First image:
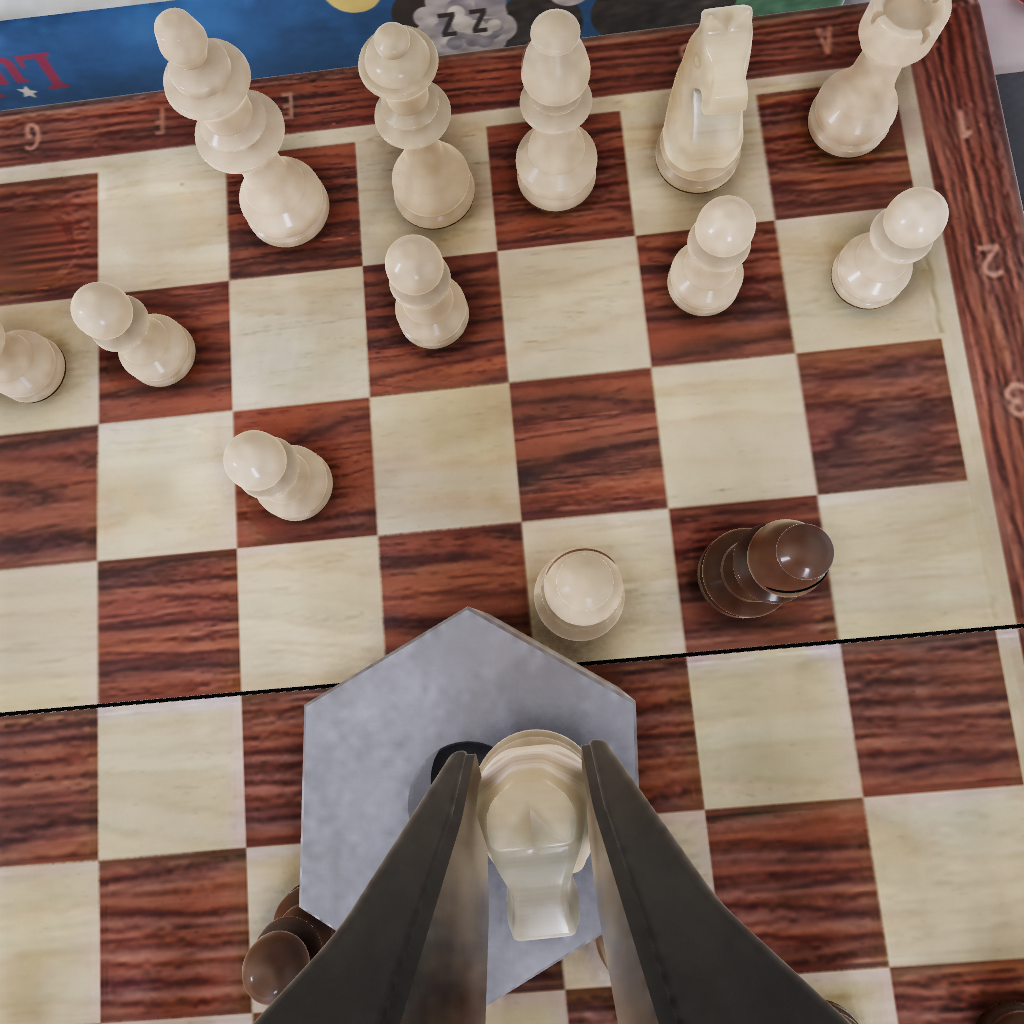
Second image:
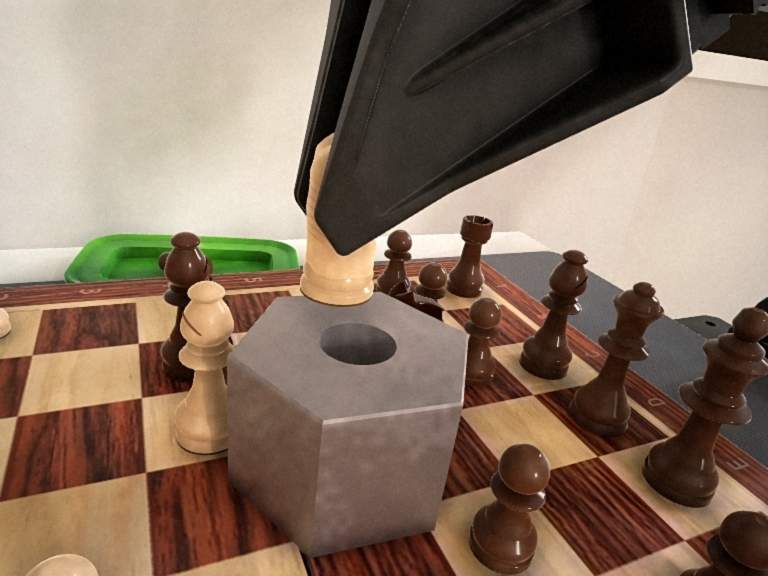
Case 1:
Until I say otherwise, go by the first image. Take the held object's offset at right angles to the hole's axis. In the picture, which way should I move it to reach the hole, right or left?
left
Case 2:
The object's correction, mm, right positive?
-10.8 mm
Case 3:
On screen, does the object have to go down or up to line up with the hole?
Down
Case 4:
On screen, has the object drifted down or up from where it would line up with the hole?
Up
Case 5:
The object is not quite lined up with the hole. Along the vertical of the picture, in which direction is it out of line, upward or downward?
Upward
